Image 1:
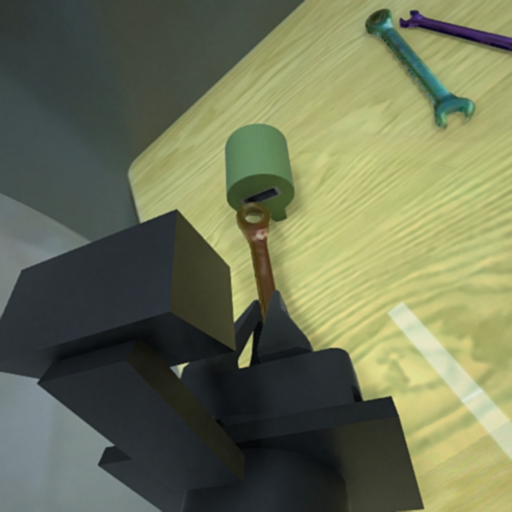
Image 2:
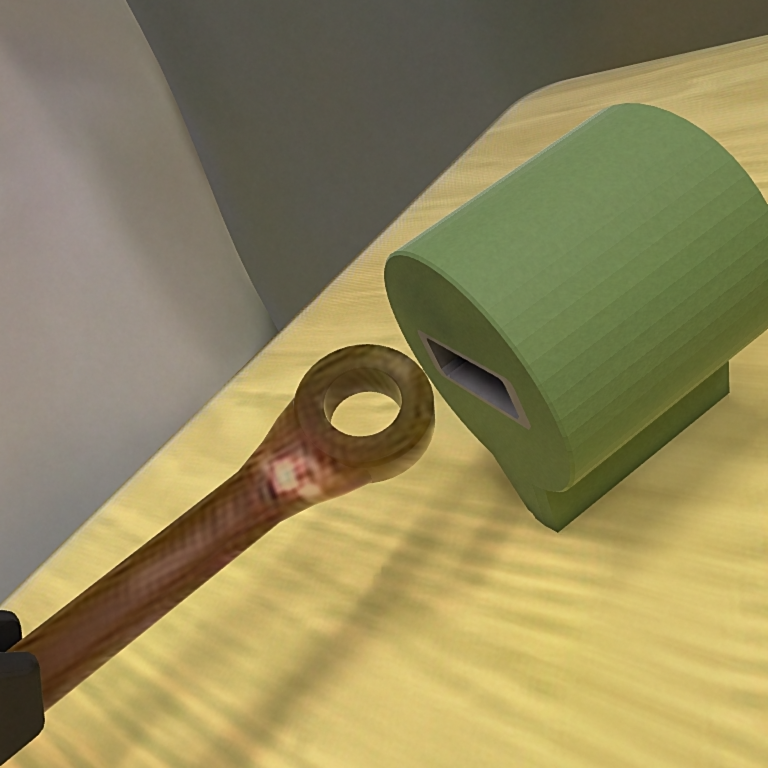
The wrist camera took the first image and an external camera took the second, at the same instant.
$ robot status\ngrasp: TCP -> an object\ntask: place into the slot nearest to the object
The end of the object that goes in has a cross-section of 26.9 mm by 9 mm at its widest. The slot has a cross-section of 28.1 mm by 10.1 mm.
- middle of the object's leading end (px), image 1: (251, 205)
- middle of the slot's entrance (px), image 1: (260, 197)
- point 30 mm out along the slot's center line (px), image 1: (263, 228)
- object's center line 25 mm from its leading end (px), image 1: (255, 230)
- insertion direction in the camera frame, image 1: [-0.07, -0.90, 0.44]
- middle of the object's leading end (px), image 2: (416, 371)
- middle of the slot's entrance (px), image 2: (470, 376)
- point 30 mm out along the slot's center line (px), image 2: (345, 469)
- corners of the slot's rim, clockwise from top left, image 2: (424, 336), (502, 379), (521, 422), (443, 373)
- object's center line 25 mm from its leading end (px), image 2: (318, 449)
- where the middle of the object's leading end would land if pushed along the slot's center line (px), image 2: (443, 352)
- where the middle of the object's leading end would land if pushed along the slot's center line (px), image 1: (250, 198)
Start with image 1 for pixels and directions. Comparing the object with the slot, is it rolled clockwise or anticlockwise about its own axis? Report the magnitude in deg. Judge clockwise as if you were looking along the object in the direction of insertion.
clockwise, 30.9°
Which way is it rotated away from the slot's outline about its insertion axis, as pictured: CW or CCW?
CW
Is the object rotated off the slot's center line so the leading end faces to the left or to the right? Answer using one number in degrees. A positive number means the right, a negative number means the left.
-4.7
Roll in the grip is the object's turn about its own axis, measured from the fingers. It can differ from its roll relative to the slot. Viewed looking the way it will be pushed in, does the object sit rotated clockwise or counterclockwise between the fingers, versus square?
clockwise
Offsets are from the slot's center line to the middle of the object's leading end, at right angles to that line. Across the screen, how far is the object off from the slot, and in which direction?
9 mm to the left
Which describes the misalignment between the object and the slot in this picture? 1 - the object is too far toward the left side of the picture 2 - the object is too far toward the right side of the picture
1
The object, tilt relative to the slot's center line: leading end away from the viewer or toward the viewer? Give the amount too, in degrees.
away, 3.5°
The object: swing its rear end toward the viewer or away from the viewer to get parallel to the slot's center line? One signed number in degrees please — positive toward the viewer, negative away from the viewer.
-3.5
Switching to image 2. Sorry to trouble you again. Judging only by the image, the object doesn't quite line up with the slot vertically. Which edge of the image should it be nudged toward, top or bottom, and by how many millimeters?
Bottom, 7 mm
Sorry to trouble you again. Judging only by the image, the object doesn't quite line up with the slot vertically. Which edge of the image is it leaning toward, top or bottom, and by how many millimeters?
Top, 7 mm
